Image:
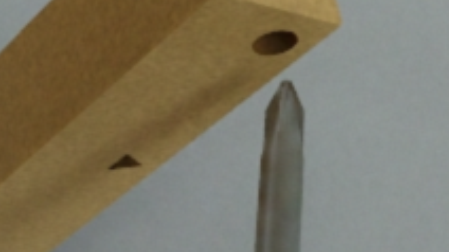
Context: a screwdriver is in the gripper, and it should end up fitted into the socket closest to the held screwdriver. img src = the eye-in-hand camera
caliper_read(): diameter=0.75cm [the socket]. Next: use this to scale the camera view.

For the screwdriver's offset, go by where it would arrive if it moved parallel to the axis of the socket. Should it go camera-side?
Yes.

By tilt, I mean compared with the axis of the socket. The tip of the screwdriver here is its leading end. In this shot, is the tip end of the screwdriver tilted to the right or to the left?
It's tilted to the right.

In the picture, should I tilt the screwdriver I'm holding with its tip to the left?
Yes

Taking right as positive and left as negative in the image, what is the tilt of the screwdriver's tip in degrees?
15°
